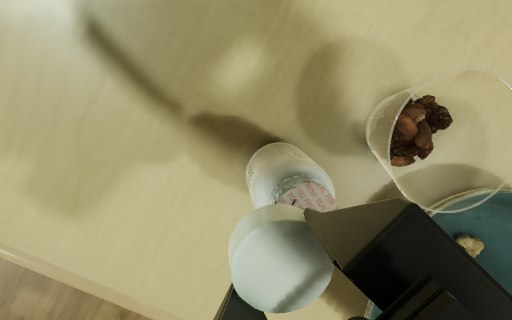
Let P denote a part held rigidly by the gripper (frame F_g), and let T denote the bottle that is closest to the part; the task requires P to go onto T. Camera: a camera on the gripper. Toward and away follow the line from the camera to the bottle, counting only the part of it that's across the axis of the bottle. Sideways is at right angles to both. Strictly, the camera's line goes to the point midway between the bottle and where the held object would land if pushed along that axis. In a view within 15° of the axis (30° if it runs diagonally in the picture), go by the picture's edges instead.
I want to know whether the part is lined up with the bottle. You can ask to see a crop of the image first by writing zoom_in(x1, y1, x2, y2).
zoom_in(140, 40, 420, 320)
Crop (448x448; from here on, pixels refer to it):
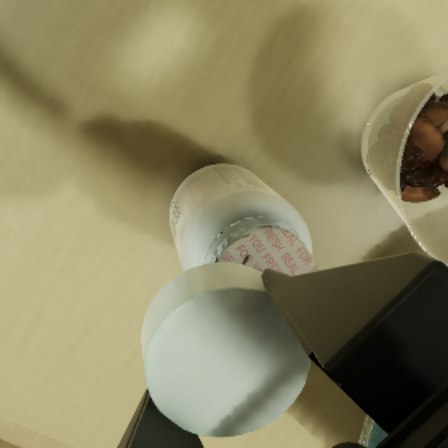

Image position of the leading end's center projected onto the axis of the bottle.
(288, 313)

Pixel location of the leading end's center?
(217, 333)

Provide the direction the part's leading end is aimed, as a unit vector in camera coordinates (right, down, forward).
[-0.12, -0.24, 0.96]

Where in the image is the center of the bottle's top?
(267, 283)

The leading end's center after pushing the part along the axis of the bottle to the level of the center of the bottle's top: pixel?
(206, 299)

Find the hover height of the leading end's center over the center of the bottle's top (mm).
22.7 mm
